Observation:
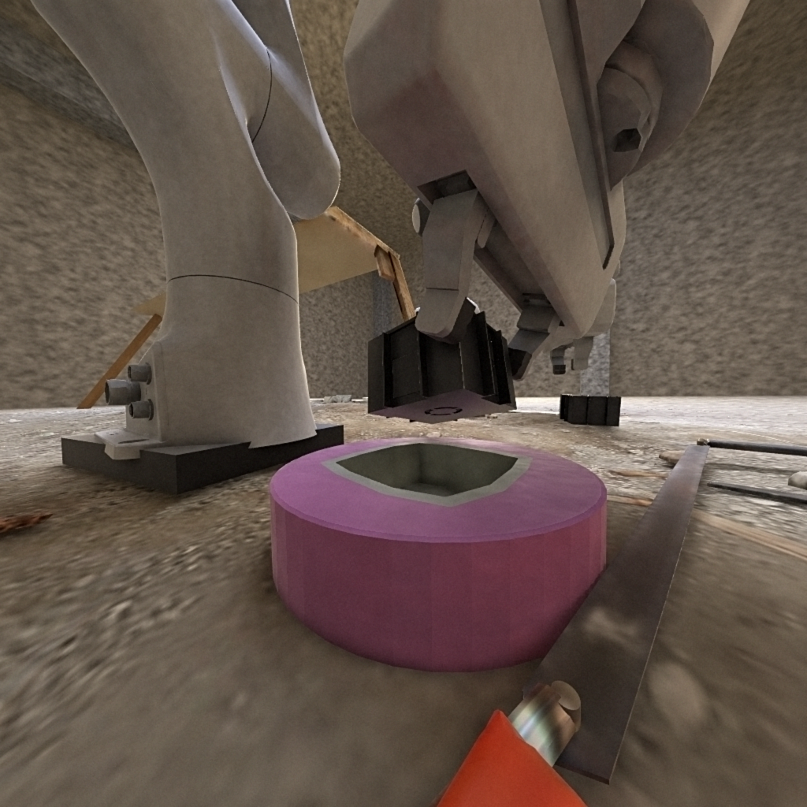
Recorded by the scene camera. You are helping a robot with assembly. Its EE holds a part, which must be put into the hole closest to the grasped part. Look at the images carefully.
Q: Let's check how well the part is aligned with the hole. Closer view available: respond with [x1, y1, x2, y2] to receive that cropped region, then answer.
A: [220, 220, 550, 550]
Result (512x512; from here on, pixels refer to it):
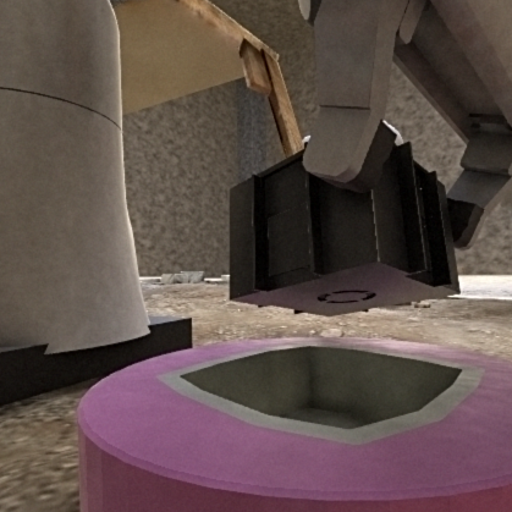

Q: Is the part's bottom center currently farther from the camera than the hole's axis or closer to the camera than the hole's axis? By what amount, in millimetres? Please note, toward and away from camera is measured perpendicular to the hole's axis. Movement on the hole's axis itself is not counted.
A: 26.6 mm farther

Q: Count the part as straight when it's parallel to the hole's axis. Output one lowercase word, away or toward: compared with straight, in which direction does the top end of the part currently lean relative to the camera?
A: away

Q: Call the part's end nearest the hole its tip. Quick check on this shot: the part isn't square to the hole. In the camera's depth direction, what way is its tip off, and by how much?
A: Toward the camera, 16°

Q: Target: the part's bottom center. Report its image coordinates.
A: (346, 297)

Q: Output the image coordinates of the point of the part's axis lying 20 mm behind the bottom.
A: (342, 247)

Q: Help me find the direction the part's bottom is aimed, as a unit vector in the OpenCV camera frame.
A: [0.04, 0.97, -0.24]

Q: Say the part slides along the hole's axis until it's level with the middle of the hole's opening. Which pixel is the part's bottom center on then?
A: (346, 355)

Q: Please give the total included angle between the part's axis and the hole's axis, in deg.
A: 16
